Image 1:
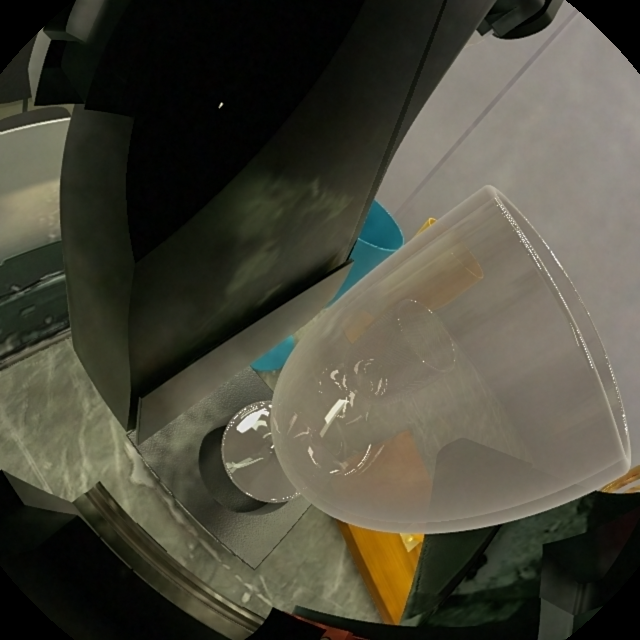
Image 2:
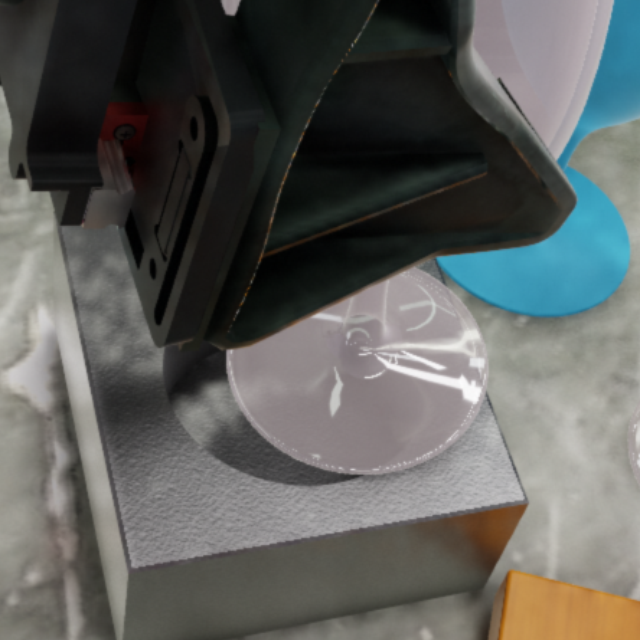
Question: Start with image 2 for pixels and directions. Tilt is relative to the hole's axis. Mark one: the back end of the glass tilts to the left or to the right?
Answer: left
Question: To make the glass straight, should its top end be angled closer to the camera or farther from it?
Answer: It should be angled farther from the camera.
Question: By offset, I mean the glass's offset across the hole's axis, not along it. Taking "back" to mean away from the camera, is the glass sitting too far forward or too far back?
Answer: too far back
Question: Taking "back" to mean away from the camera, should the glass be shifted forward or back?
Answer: forward
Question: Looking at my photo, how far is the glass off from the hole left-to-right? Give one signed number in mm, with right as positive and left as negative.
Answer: +14 mm
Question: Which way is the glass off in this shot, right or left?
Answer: It's off to the right.
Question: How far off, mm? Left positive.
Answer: -14 mm
